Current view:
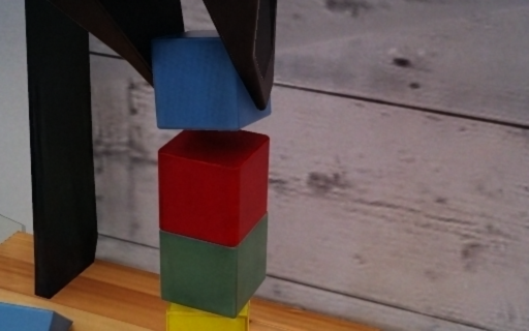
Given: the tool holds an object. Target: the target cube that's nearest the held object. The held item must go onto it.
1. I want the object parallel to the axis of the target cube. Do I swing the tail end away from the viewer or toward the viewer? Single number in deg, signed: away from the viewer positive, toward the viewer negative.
-14
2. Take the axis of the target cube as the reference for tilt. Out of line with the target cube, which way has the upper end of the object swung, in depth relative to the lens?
Away from the lens
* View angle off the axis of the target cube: 65°
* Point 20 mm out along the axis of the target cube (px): (215, 86)
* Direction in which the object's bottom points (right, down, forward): [0.05, 0.98, 0.21]
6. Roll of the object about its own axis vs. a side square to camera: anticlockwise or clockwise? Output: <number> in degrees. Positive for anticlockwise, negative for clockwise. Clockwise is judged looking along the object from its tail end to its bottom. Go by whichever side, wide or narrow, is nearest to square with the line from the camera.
-25
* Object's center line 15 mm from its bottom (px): (212, 76)
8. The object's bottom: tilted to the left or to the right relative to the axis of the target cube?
Right
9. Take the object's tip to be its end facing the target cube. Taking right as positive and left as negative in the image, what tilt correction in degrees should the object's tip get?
-4°
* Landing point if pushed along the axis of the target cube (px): (215, 142)
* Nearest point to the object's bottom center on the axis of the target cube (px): (215, 122)
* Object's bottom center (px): (215, 122)
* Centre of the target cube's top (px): (214, 142)
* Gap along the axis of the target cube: 0.0074 m
